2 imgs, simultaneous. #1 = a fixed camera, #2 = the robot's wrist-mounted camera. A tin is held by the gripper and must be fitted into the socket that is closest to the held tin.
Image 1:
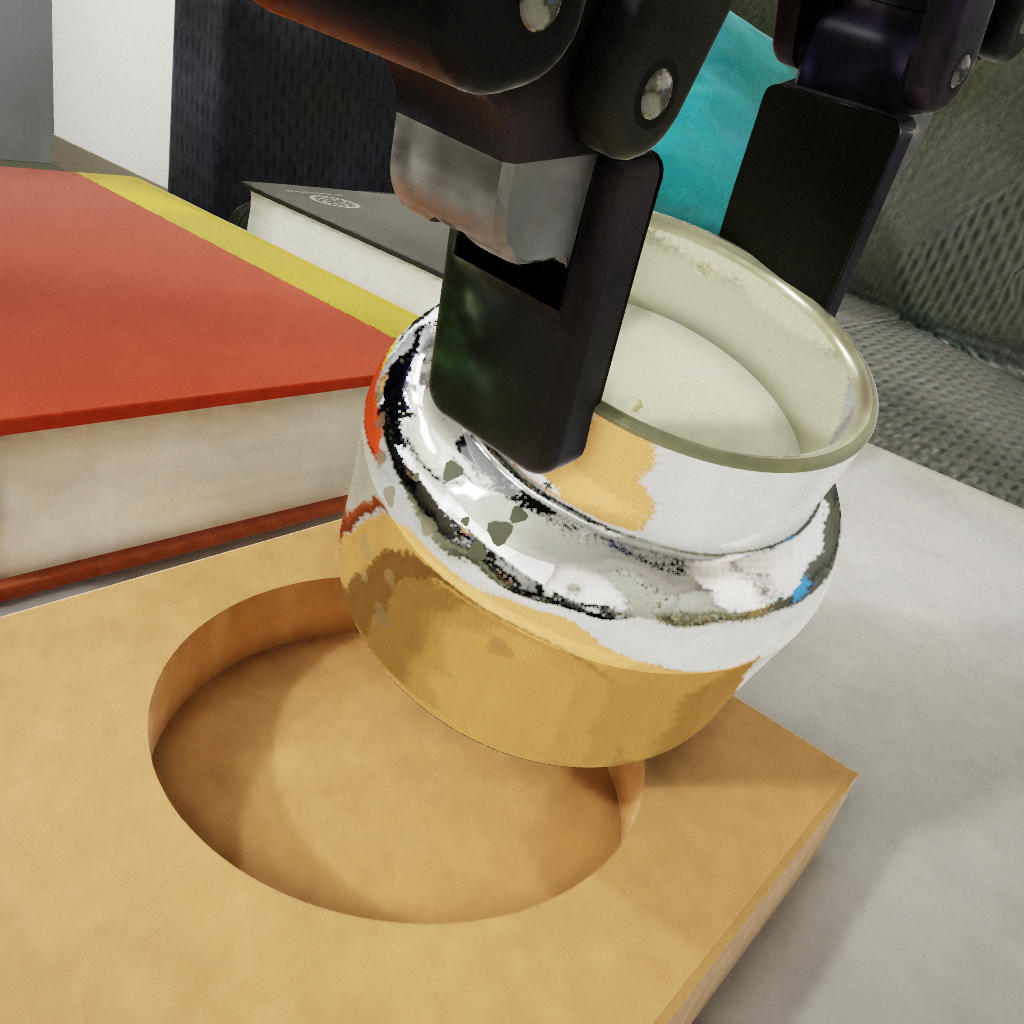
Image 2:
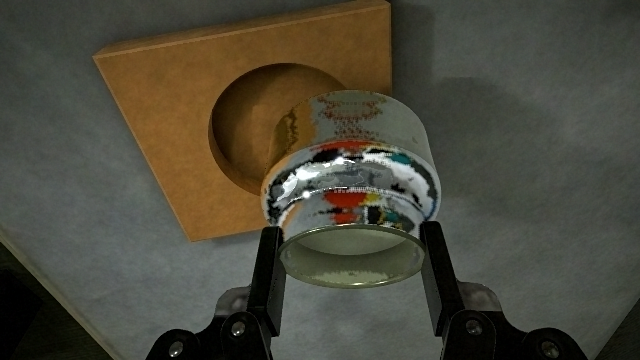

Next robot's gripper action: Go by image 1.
Tilt the tin's tail end 7 degrees left and 18 degrees away from the camera, pivoting on its leading end. Move the tin 18 mm left and 24 mm towards the camera. Then slide it straight in.
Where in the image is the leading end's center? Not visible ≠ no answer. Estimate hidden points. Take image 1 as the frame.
[541, 583]
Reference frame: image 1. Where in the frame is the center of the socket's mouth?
[409, 709]
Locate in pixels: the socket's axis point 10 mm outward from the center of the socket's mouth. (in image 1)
[419, 663]
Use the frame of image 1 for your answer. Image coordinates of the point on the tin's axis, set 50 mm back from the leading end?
[648, 381]
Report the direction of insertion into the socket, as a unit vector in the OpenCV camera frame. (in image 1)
[-0.21, 0.87, 0.44]
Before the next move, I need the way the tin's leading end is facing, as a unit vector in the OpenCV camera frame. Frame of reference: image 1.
[-0.30, 0.66, 0.69]
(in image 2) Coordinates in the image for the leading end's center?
[347, 147]
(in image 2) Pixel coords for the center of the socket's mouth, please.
[287, 140]
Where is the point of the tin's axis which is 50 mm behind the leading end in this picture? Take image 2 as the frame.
[350, 235]
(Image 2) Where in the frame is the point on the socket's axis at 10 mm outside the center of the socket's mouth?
[288, 149]
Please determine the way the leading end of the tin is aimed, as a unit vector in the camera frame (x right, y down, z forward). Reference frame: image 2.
[0.02, -0.80, 0.60]
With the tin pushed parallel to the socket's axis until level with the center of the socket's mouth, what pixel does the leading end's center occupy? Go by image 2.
[341, 132]
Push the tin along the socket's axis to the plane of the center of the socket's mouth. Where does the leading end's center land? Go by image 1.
[522, 654]
